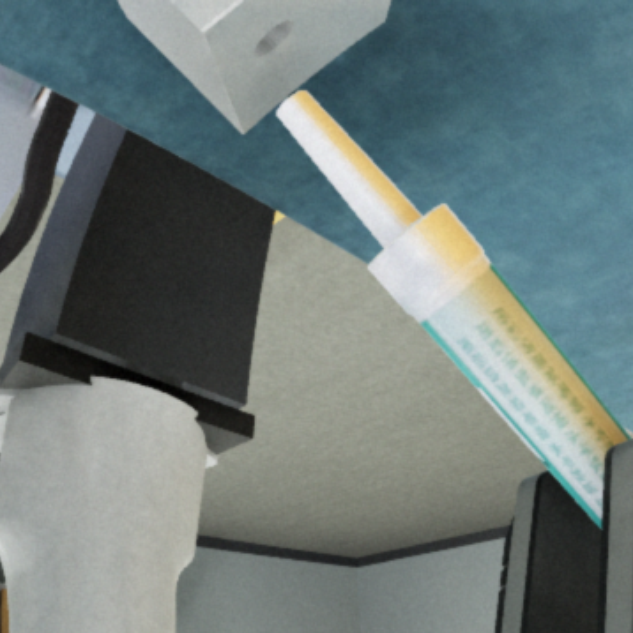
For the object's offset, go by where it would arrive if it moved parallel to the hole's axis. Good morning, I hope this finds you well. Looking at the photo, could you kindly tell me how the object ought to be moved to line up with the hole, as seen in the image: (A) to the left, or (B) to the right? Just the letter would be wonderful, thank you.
B
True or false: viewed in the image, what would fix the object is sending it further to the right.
True
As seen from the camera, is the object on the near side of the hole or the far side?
near
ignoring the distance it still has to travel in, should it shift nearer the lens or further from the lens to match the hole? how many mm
further from the lens, 4 mm
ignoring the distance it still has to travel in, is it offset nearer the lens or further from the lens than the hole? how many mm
nearer the lens, 4 mm
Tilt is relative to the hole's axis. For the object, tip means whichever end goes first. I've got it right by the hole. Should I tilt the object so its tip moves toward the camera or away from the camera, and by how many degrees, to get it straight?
Tip toward the camera, 2.9°
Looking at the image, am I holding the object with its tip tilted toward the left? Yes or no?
No
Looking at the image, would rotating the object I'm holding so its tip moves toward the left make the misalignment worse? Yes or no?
No
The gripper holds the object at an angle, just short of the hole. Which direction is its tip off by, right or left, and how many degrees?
Right, 2.9 degrees
